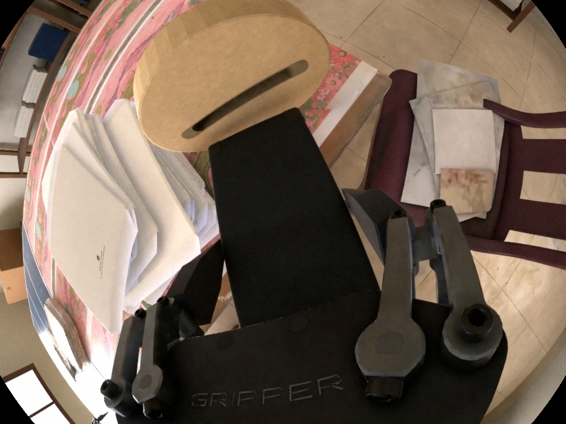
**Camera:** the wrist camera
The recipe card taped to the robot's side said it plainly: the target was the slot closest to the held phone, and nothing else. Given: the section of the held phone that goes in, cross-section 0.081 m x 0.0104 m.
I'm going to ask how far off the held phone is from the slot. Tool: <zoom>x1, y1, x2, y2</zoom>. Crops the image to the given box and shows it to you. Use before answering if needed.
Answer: <zoom>60, 10, 380, 330</zoom>
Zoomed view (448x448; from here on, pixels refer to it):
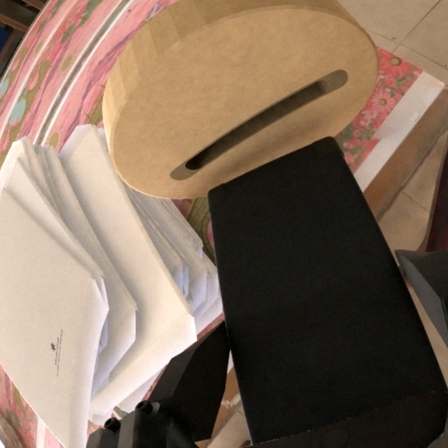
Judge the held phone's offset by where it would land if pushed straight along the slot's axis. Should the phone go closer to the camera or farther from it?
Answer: Closer
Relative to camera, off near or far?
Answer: Far
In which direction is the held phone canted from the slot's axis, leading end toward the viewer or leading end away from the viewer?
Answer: away
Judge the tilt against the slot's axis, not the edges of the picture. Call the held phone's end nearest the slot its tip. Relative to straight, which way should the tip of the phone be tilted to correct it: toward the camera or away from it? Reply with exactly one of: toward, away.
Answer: toward
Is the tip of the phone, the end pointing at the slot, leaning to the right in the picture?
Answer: Yes
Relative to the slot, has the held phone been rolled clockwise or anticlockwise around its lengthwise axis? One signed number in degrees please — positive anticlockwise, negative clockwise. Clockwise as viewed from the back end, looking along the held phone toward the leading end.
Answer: -6
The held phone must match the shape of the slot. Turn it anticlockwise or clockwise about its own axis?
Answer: anticlockwise
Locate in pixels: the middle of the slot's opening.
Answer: (254, 125)
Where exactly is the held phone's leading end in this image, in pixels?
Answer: (268, 164)
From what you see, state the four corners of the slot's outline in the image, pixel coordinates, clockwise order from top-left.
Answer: (181, 166), (326, 77), (331, 90), (195, 171)
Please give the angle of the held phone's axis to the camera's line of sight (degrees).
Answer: 41 deg
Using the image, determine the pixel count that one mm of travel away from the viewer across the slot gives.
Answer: 1.1
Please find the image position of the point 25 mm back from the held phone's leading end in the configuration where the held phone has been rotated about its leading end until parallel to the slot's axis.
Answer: (286, 201)
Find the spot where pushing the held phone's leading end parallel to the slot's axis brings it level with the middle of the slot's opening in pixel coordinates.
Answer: (262, 152)
